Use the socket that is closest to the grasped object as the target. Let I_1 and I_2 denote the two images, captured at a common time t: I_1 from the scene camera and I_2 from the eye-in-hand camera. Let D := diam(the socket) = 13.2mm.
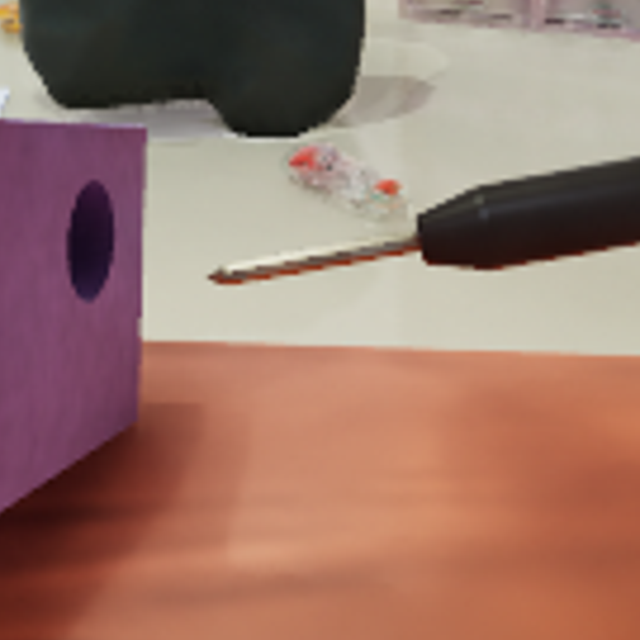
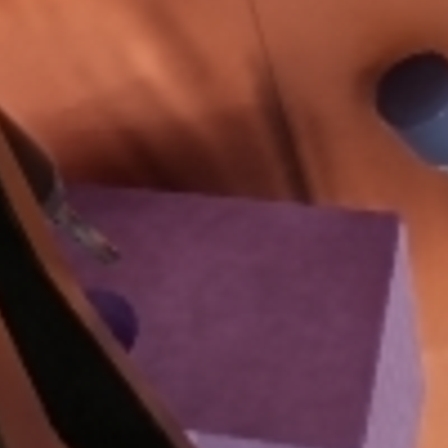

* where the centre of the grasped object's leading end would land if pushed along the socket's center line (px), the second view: [139, 318]
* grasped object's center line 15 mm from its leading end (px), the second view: [70, 223]
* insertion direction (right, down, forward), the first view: [-1.00, -0.05, 0.03]
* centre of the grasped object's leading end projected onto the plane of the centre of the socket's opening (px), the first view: [67, 272]

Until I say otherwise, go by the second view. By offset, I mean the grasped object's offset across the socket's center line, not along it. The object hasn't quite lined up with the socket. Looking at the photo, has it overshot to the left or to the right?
It has overshot to the right.

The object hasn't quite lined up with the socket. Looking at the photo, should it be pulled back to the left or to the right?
It should be pulled back to the left.
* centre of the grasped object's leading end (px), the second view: [118, 264]
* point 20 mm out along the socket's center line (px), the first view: [275, 250]
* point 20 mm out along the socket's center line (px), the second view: [56, 253]
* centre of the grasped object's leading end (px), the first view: [203, 279]
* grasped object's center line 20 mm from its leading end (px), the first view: [396, 244]

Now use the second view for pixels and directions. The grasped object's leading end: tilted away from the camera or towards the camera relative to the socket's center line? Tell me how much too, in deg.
6 degrees away

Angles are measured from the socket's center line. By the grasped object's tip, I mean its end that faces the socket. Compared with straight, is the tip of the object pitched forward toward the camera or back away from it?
The tip is pitched back away from the camera.
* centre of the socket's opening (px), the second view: [90, 330]
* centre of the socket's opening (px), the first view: [92, 241]

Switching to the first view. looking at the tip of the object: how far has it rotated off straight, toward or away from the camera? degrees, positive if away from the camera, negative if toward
-7°

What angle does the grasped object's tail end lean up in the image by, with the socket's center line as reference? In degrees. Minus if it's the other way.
+13

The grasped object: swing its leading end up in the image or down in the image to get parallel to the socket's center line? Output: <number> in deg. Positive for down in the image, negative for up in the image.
-13
